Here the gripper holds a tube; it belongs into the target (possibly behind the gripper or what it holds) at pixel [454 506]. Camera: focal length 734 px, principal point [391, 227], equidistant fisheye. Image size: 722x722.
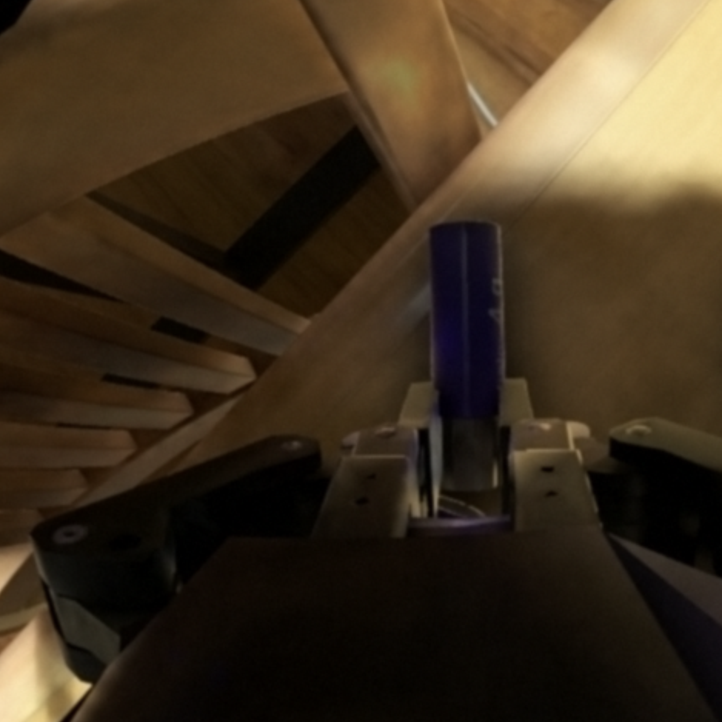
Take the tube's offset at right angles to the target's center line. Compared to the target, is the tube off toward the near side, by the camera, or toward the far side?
Toward the near side, 5.6 mm.

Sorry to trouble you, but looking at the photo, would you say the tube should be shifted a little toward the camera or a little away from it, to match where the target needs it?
away

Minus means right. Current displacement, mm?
-1.8 mm

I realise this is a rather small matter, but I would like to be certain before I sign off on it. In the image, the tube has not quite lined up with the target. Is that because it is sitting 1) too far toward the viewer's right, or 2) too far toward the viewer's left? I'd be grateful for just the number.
1

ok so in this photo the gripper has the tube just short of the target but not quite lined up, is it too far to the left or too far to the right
too far to the right

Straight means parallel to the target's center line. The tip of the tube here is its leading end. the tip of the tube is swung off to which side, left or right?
right

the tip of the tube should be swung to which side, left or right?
left
